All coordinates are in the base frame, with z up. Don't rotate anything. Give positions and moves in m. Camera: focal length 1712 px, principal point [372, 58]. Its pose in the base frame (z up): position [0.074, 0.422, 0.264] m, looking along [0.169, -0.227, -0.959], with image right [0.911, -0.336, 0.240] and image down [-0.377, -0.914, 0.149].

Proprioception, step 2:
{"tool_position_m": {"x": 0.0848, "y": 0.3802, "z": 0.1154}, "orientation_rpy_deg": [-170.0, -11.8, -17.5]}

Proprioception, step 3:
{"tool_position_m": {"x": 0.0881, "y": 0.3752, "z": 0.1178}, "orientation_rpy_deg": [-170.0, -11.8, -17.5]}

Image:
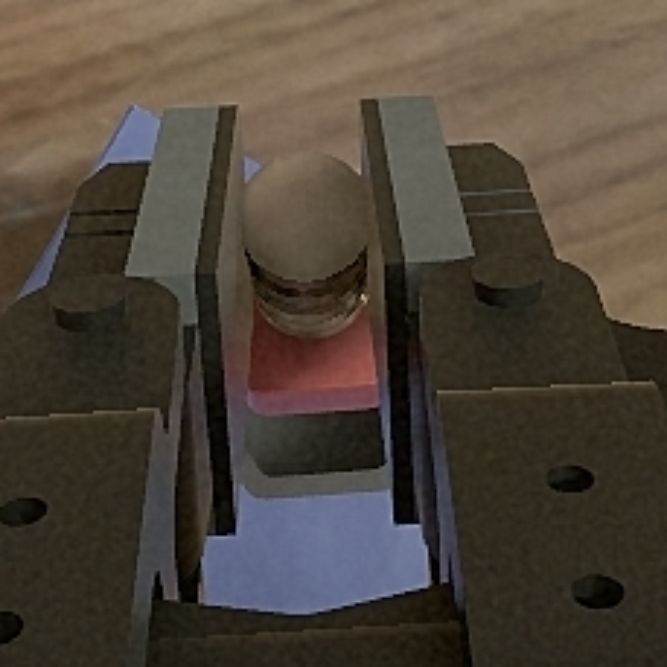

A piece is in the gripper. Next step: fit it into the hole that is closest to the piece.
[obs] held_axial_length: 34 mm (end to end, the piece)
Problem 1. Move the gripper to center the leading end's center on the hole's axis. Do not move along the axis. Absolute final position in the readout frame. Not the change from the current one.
{"x": 0.0873, "y": 0.3738, "z": 0.1188}

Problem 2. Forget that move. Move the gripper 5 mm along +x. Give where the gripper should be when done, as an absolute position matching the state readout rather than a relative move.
{"x": 0.0931, "y": 0.3752, "z": 0.1178}

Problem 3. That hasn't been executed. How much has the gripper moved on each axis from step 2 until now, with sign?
{"x": 0.0033, "y": -0.0050, "z": 0.0024}

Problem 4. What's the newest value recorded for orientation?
[-170.0, -11.8, -17.5]
